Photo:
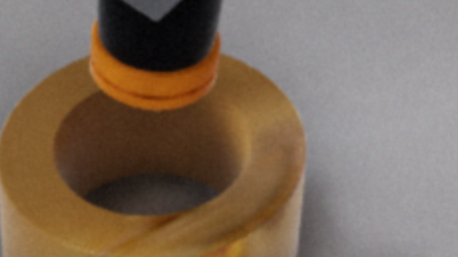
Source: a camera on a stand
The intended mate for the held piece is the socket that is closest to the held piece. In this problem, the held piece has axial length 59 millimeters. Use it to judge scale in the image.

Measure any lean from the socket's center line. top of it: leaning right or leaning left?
right
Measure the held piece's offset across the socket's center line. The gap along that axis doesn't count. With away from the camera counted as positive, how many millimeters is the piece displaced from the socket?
0.8 mm
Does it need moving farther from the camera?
No.
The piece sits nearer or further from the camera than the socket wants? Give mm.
Further, 0.8 mm.
